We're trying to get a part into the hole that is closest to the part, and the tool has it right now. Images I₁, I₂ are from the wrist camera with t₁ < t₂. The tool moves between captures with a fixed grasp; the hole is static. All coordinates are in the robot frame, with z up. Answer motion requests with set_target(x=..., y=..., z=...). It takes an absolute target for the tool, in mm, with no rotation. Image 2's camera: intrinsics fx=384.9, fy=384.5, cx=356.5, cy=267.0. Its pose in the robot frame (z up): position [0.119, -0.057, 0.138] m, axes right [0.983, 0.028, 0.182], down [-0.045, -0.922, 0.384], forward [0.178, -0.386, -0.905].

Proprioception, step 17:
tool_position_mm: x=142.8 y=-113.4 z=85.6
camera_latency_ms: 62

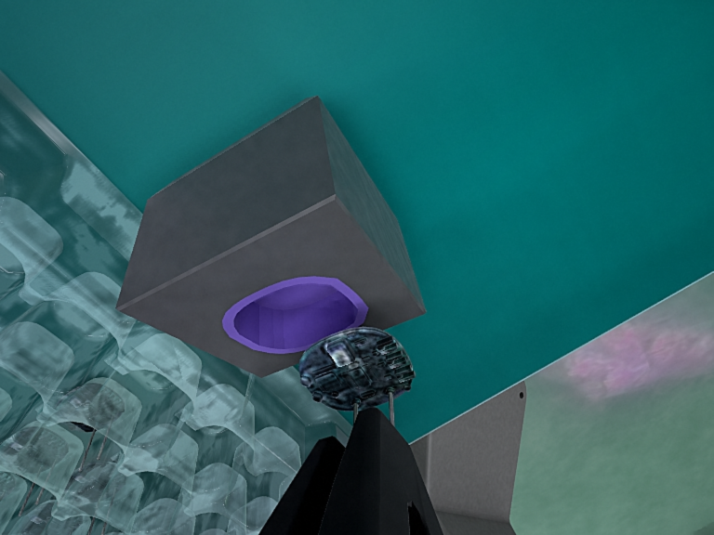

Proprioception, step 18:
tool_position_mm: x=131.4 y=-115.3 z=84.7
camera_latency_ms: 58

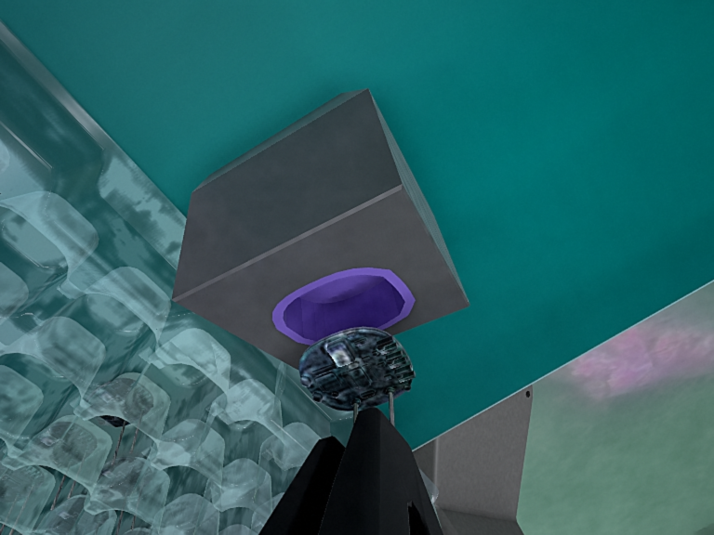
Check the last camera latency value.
58 ms

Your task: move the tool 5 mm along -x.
set_target(x=126.4, y=-115.3, z=84.7)
